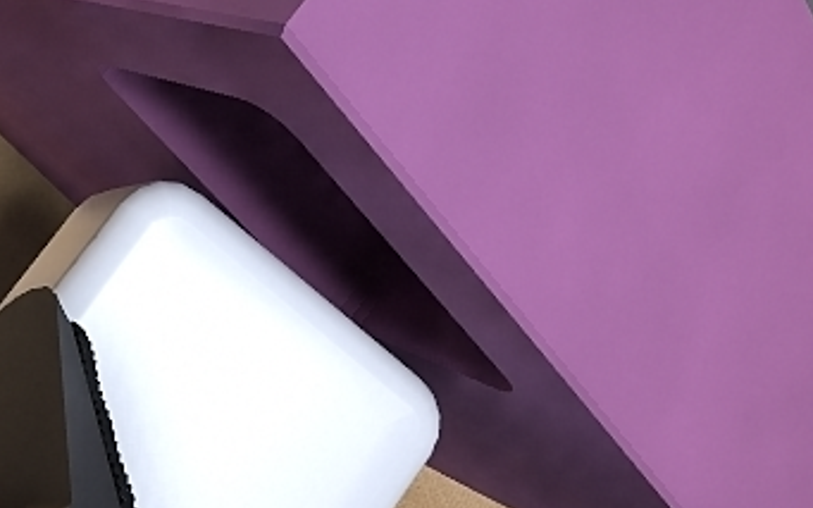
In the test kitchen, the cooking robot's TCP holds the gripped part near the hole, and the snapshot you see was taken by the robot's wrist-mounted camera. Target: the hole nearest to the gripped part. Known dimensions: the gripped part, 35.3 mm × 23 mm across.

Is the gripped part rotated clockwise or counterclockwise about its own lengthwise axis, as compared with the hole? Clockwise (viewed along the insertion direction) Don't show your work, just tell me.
Counterclockwise

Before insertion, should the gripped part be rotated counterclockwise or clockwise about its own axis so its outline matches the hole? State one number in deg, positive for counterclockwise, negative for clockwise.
-22.0

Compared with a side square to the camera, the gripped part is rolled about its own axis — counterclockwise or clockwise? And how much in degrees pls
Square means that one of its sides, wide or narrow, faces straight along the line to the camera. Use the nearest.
Clockwise, 16.3°

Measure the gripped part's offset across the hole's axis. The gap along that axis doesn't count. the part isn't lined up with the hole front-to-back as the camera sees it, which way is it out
back, away from the camera

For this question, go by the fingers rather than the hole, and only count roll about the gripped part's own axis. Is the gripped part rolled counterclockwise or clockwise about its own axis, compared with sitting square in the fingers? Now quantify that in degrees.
Counterclockwise, 25.4°

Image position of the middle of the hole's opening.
(306, 231)

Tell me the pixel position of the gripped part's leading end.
(279, 283)

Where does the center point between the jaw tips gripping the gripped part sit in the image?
(151, 407)

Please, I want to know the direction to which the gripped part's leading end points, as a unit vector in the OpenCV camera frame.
[0.59, -0.78, 0.21]

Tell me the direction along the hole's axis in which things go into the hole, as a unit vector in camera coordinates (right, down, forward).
[0.59, -0.78, 0.21]

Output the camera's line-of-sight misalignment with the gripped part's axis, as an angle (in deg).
78.4°

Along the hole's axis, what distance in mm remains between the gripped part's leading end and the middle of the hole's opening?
1.9 mm

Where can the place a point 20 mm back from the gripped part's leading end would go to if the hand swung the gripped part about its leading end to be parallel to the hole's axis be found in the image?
(145, 461)

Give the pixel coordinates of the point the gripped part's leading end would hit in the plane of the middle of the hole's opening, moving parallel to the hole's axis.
(291, 267)
